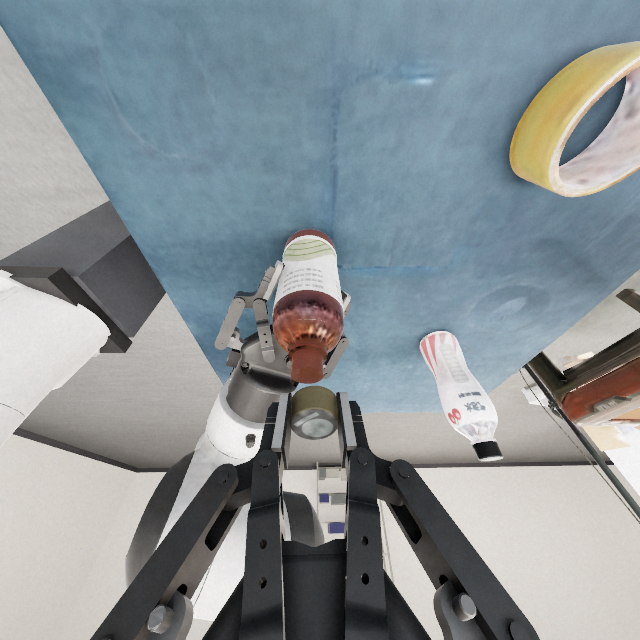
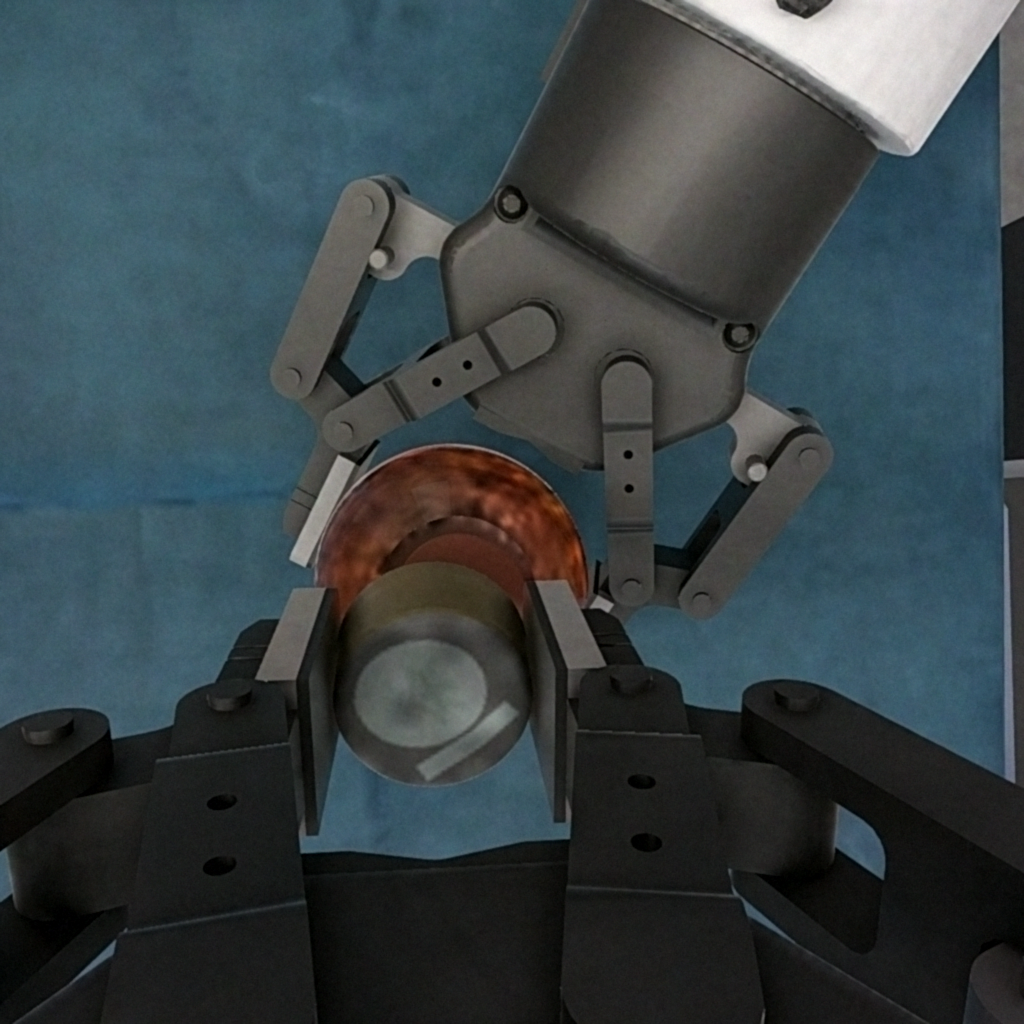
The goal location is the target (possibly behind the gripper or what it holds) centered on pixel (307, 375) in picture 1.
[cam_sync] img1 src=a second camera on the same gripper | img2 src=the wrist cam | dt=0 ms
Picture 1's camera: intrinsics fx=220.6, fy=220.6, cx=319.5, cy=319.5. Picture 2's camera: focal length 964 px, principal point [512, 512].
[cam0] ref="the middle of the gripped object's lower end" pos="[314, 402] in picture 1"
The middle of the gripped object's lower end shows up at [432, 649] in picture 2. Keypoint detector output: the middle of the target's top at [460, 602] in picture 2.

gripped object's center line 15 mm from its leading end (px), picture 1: [314, 421]
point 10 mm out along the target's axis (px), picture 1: [306, 388]
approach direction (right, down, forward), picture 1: [-0.01, -0.73, 0.69]
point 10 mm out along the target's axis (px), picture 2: [462, 607]
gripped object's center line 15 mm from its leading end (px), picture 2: [434, 694]
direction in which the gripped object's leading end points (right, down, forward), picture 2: [-0.09, -0.31, 0.95]
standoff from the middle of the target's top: 22.7 mm
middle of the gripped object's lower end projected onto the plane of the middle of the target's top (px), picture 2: [431, 632]
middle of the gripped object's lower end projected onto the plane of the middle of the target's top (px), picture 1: [314, 372]
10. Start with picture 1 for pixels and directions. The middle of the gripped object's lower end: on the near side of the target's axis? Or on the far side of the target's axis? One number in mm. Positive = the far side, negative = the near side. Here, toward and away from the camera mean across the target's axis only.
-5.7
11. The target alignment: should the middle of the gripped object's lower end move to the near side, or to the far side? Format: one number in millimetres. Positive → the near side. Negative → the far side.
-5.7
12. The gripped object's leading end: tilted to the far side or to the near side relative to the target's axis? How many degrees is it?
far side, 18 degrees
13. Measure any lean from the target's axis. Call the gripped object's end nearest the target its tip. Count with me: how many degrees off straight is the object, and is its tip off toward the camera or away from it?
18 degrees, away from the camera.
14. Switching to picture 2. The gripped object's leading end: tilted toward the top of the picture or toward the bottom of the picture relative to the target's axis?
up
